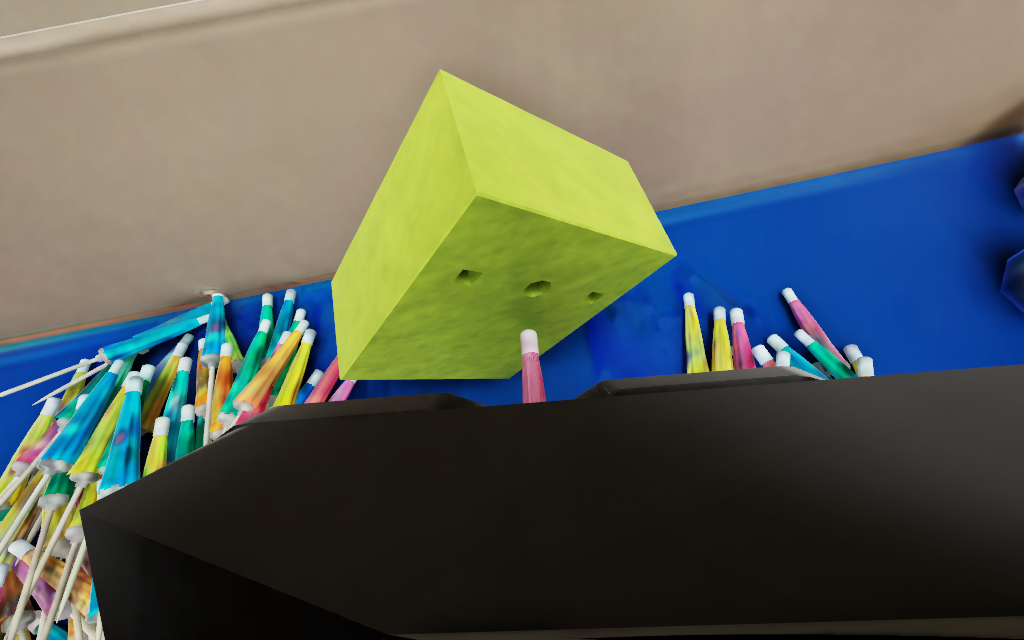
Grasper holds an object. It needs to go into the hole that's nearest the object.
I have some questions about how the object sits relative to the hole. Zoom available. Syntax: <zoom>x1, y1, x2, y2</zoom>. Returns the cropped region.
<zoom>390, 200, 600, 410</zoom>
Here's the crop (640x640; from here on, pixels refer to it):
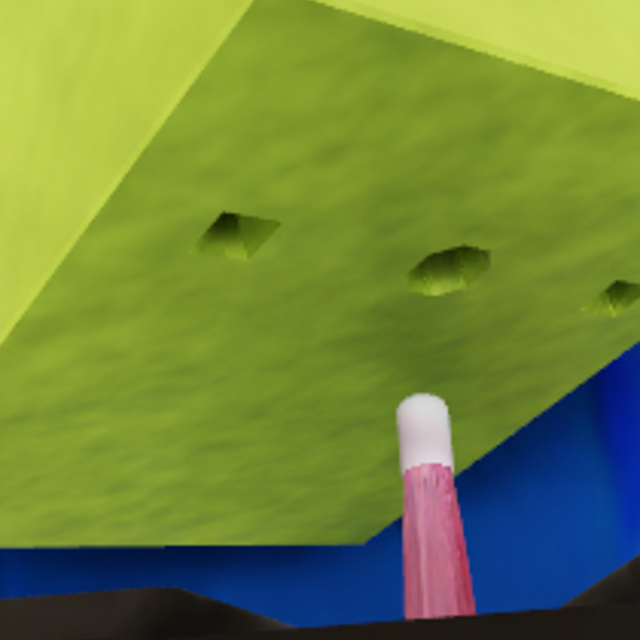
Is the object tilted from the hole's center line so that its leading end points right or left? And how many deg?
Right, 10°
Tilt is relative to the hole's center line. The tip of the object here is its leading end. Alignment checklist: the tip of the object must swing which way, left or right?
left
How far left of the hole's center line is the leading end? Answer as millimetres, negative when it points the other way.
+7
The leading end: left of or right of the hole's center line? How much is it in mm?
Left, 7 mm
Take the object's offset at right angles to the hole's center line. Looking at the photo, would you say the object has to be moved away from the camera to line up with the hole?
Yes
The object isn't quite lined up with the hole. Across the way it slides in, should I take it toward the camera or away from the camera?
away
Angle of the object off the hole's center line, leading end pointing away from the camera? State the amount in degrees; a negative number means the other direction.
+7
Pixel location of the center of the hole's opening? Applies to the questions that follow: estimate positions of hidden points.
[448, 271]
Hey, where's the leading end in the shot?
[421, 400]
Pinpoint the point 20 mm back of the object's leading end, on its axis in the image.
[437, 589]
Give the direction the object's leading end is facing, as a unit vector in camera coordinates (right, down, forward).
[-0.06, -0.85, 0.52]
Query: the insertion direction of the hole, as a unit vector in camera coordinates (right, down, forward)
[-0.26, -0.86, 0.44]
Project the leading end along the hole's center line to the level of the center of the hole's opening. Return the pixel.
[380, 271]
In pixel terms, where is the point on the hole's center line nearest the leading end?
[491, 397]
